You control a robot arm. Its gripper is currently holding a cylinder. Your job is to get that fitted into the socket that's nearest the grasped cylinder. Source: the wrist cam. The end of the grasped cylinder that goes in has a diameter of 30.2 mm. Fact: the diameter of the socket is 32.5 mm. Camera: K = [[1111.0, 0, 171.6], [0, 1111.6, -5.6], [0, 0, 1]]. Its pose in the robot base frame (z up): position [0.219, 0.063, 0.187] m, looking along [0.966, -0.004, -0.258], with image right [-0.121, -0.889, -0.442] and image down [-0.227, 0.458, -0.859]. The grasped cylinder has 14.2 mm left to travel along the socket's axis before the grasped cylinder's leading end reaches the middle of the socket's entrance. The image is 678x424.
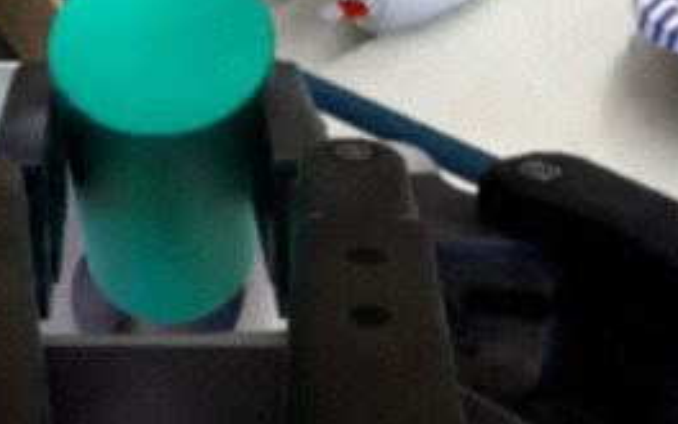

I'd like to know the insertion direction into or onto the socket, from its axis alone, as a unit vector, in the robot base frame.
[0.61, 0.14, -0.78]

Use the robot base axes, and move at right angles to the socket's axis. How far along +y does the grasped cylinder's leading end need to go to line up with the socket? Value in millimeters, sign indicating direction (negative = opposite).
5.1

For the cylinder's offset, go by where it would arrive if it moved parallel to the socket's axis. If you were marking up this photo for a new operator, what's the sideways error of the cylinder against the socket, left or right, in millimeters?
Right, 5.1 mm

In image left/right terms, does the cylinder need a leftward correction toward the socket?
Yes

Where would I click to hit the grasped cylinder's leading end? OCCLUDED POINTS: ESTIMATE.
(171, 241)

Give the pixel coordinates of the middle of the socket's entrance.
(157, 286)

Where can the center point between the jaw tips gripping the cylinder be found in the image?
(163, 127)

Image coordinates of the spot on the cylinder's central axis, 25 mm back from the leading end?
(166, 171)

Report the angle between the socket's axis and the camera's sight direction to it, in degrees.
24°

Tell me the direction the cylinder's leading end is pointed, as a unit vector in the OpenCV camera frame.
[0.03, 0.62, 0.78]

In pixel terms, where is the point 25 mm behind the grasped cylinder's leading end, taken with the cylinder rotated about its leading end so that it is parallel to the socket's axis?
(148, 175)

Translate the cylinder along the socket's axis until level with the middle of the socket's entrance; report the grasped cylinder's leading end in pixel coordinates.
(182, 273)

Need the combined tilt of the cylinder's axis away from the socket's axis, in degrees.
6°
